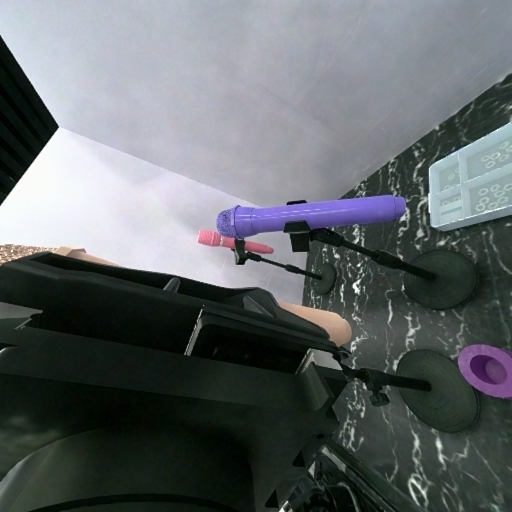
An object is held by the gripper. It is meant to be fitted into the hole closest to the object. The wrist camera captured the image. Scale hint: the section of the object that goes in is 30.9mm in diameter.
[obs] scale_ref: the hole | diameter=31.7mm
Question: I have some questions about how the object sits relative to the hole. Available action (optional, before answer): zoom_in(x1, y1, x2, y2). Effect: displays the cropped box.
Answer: zoom_in(222, 220, 512, 510)
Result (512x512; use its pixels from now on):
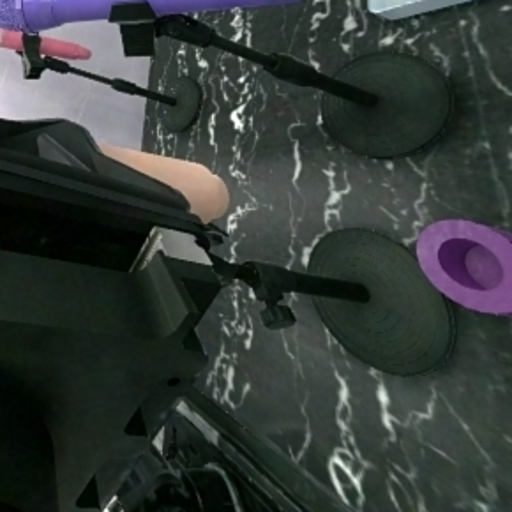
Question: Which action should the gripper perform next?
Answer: Tilt the object's rear end 4° toward the top of the picture and 6° to the far side, pivoting on its leading end. Move the object 5 mm toward the bottom of the picture. Then push it straight in.
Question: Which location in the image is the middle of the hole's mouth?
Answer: (468, 263)
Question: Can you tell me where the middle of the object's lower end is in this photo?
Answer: (212, 196)
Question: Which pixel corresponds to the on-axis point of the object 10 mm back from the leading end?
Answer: (197, 194)
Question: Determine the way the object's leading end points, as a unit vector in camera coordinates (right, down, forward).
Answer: [0.89, 0.24, 0.38]
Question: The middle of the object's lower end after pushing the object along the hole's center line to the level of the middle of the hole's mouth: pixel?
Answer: (467, 255)
